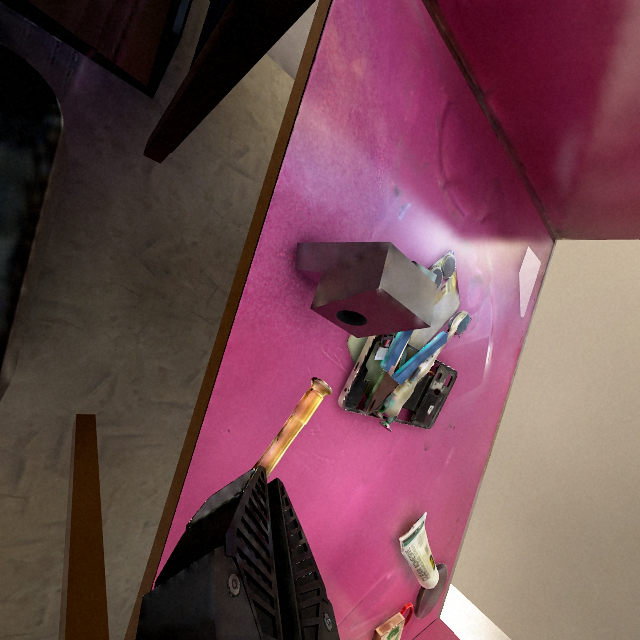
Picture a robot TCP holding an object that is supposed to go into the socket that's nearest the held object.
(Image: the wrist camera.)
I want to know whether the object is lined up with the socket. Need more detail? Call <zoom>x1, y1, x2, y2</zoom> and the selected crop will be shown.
<zoom>210, 230, 470, 490</zoom>
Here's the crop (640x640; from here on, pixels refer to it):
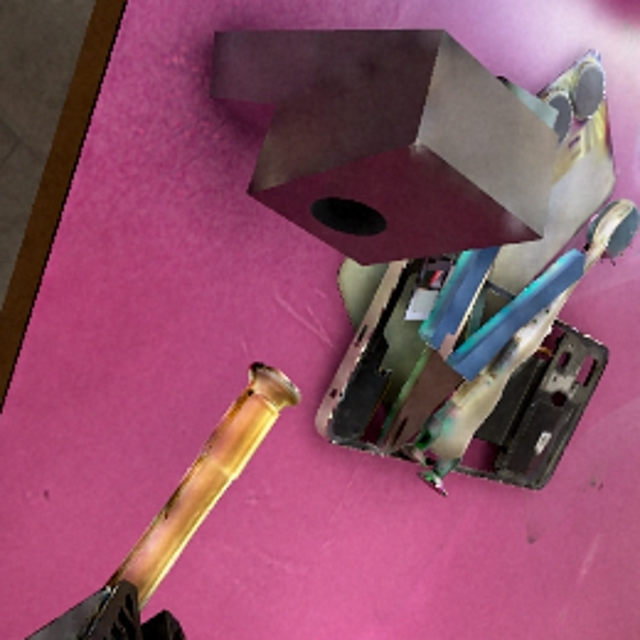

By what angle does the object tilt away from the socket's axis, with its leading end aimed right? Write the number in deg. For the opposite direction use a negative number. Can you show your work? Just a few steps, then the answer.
Leading end at (278, 377)
30 mm back along its center line: (195, 496)
If it were straight, that would be at (237, 519)
The difference has a component of 46.7 px left
At about 4.96 px/mm, that's 46.7 / 4.96 = 9.4 mm
Its tail end leans asin(9.4 / 30) = 18° that way, so its leading end points right
=> 18

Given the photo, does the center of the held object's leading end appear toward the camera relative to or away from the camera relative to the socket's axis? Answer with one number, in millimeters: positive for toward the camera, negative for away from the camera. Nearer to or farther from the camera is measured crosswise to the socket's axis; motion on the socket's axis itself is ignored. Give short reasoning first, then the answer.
Leading end at (278, 377), socket at (348, 217)
Gap along the axis ≈ 36.4 mm
Pushed straight in, it lands at (321, 230)
Its miss has a component of 19.7 px away from the camera
Scale that way ≈ 1.77 px/mm
Offset = 19.7 / 1.77 = 11.1 mm
=> -11.1

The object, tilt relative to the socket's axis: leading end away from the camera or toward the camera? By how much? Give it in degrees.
away, 6 degrees
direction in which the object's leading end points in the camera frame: [0.56, -0.70, 0.43]
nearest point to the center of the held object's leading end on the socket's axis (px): (305, 373)
